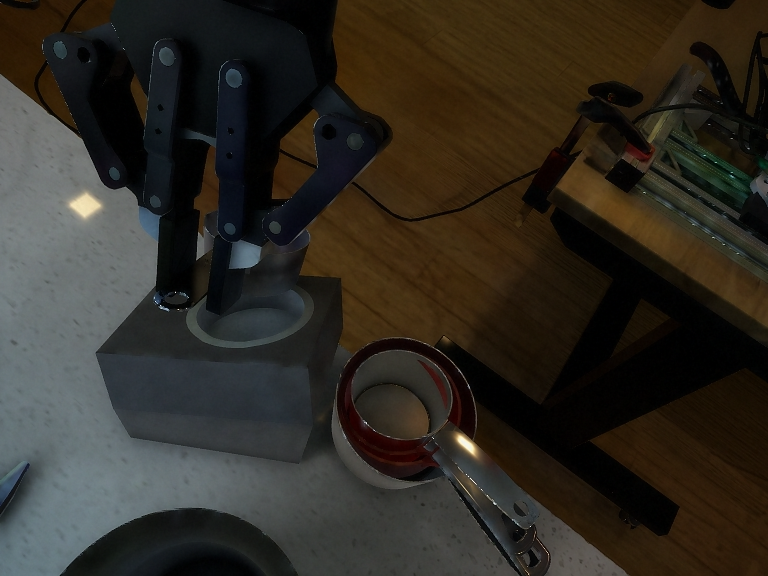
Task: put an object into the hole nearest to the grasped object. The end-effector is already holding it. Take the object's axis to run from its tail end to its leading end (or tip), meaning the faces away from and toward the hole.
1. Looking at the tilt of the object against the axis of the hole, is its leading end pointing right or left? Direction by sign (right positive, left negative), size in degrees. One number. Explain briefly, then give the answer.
Leading end at (251, 273)
10 mm back along its center line: (254, 257)
If it were straight, that would be at (249, 257)
The difference has a component of 4.4 px right
At about 1.87 px/mm, that's 4.4 / 1.87 = 2.4 mm
Its tail end leans asin(2.4 / 10) = 14° that way, so its leading end points left
Final answer: -14
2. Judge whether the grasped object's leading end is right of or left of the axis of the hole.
Right
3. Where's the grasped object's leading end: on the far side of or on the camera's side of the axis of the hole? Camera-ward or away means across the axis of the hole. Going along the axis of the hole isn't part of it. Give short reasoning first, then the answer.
Leading end at (251, 273), hole at (251, 310)
Gap along the axis ≈ 7.9 mm
Pushed straight in, it lands at (253, 285)
Its miss has a component of 24.6 px away from the camera
Scale that way ≈ 0.95 px/mm
Offset = 24.6 / 0.95 = 25.9 mm
Final answer: Far side
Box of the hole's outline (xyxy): [196, 283, 304, 341]
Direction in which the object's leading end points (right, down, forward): [-0.24, 0.85, 0.47]
